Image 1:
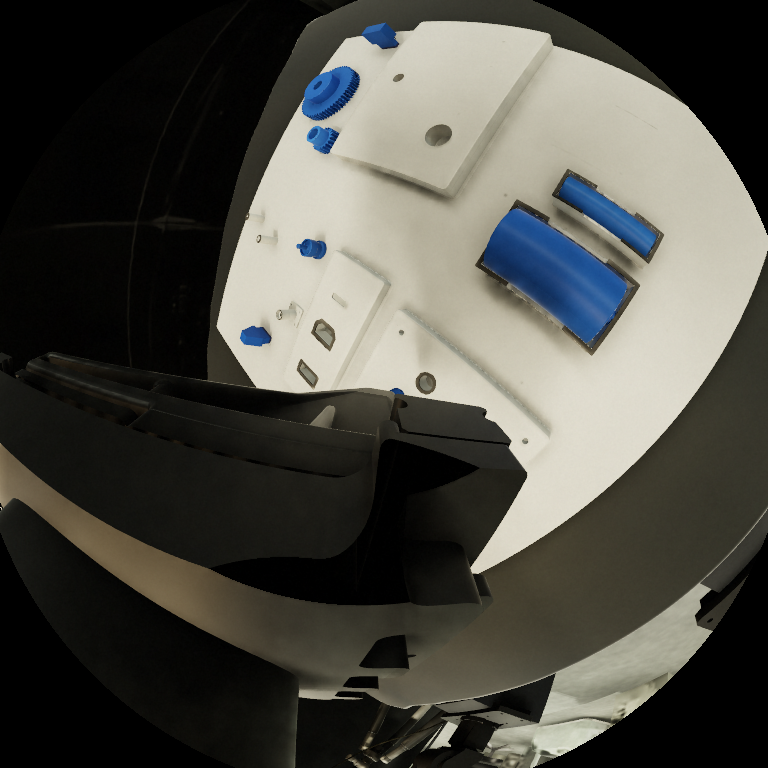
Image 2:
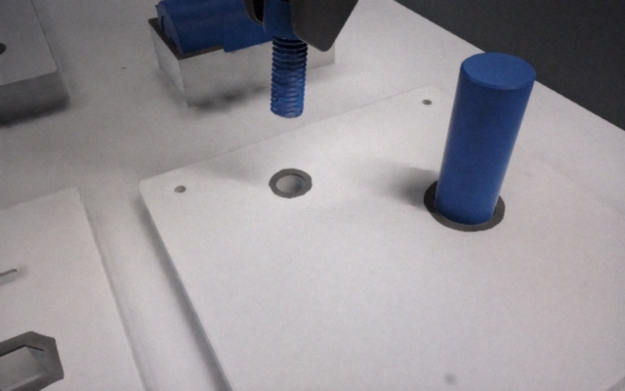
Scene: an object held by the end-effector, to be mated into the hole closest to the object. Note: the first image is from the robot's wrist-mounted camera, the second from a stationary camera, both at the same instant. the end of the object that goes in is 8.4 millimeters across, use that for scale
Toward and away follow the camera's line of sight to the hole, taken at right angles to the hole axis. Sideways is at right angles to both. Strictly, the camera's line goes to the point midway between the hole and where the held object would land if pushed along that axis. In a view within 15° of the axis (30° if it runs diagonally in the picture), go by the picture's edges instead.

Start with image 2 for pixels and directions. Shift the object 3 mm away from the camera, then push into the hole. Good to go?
No. Swing the object's tail end 7° left and 7° toward the camera, pivoting on its leading end. Then make that move, and guide it straight in.
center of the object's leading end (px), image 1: [397, 395]
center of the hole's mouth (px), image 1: [425, 383]
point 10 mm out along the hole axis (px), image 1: [417, 386]
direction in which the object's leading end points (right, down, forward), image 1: [0.42, -0.24, 0.88]
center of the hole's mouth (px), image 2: [290, 182]
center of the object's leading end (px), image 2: [286, 111]
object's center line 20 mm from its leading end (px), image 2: [292, 31]
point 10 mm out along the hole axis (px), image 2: [289, 155]
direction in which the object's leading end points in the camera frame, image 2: [-0.09, 0.81, 0.57]
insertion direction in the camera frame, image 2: [0.02, 0.73, 0.68]
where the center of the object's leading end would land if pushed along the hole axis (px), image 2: [291, 189]
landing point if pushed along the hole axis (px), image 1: [421, 385]
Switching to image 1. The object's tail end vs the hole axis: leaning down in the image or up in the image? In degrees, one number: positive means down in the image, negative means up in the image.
6
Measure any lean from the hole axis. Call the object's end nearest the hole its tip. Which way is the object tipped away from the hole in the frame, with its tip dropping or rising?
rising
